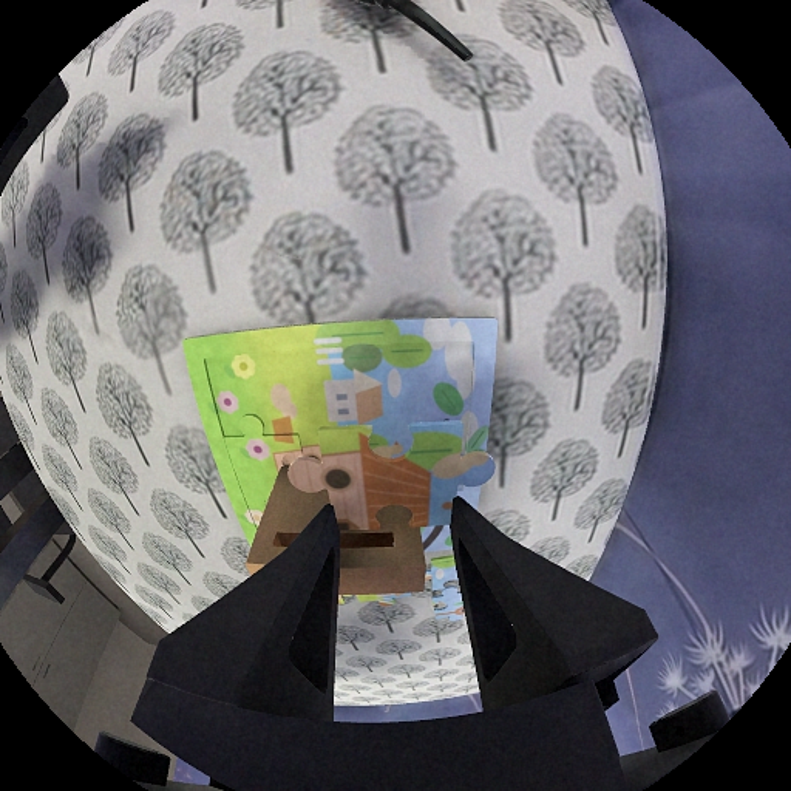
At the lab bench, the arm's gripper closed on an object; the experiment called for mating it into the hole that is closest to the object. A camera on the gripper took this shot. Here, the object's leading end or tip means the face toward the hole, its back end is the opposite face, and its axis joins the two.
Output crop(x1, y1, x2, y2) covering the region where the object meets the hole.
crop(210, 340, 640, 770)
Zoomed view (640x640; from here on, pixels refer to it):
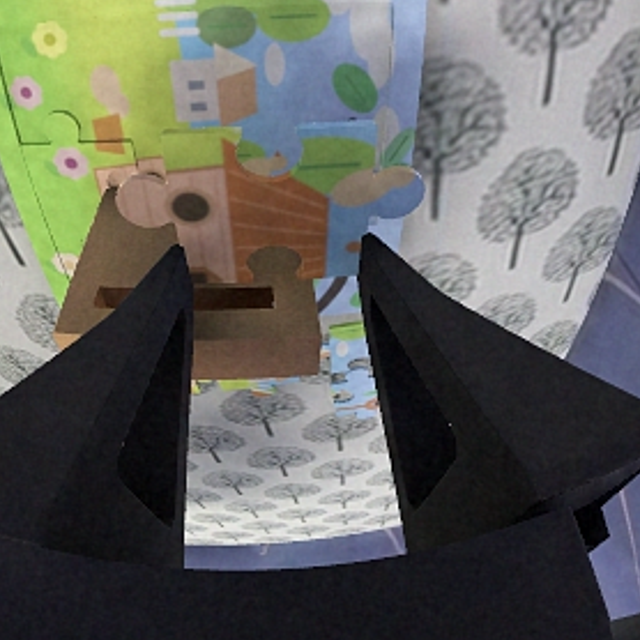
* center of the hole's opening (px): [182, 299]
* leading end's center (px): [274, 278]
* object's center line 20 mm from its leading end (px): [273, 216]
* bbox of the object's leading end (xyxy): [187, 270, 361, 283]
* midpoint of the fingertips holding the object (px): [273, 259]
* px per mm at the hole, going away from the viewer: 2.8
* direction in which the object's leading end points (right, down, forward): [0.01, 0.91, 0.41]
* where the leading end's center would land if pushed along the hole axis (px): [275, 305]
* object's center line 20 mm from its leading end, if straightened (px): [273, 216]
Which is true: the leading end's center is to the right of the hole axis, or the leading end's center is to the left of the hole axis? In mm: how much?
24 mm right
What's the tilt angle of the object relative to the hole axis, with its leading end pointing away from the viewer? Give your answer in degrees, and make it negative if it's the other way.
+1
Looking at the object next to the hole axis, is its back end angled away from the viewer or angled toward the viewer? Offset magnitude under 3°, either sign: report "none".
none
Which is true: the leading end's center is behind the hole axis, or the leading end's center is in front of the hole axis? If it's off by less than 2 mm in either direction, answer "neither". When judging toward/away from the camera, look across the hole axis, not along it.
in front
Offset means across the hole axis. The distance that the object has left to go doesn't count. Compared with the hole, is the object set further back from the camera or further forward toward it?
Further forward
